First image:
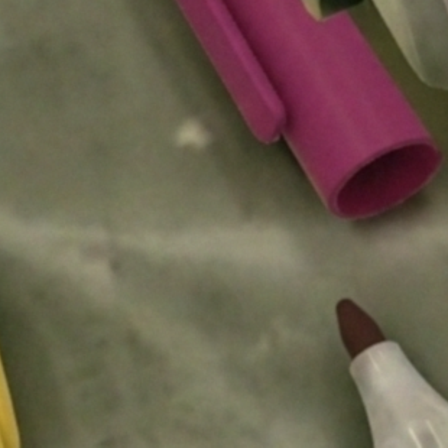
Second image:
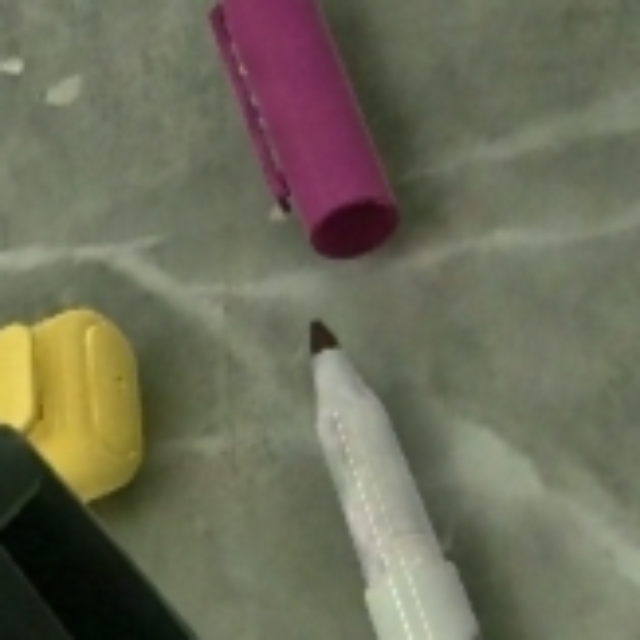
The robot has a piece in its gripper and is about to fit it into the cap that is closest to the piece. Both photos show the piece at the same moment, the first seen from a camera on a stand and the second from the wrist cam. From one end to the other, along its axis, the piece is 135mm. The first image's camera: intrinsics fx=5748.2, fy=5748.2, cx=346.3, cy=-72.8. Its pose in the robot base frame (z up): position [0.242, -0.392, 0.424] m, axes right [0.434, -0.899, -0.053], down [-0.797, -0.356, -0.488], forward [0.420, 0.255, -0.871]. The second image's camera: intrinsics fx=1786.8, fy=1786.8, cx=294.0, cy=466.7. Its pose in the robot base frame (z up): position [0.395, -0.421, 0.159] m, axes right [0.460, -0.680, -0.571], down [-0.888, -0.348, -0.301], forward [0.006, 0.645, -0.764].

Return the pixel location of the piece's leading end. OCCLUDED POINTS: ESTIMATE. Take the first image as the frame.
(341, 300)

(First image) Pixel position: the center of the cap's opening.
(387, 179)

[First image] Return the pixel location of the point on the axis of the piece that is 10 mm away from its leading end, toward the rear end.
(398, 401)

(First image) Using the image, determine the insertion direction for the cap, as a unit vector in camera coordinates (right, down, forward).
[-0.46, -0.76, 0.45]

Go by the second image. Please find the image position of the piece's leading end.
(315, 321)

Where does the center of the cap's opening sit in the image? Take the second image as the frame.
(355, 229)

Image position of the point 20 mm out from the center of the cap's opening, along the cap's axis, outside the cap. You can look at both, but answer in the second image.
(407, 365)

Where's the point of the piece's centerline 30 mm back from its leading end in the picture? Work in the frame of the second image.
(395, 541)

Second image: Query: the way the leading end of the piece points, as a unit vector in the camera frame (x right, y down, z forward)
[-0.28, -0.82, 0.50]

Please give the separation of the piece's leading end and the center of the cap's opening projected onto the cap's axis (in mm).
8.1 mm

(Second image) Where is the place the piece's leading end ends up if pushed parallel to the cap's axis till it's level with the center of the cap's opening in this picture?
(295, 267)

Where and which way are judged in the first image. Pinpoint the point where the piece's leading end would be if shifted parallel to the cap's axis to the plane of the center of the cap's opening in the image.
(295, 220)

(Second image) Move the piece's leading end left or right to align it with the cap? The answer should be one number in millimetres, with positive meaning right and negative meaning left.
7.9

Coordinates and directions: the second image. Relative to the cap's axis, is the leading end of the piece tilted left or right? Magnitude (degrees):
0°

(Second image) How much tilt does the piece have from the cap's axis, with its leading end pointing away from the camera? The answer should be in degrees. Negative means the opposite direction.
-1

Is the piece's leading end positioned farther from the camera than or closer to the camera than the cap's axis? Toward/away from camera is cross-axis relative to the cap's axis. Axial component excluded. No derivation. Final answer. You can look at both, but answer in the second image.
Farther

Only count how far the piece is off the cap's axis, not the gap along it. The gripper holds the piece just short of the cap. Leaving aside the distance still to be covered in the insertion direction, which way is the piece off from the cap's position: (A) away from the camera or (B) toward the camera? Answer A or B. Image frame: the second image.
A

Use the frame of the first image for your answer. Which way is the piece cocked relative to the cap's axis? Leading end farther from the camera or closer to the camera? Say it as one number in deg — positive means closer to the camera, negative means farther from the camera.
1
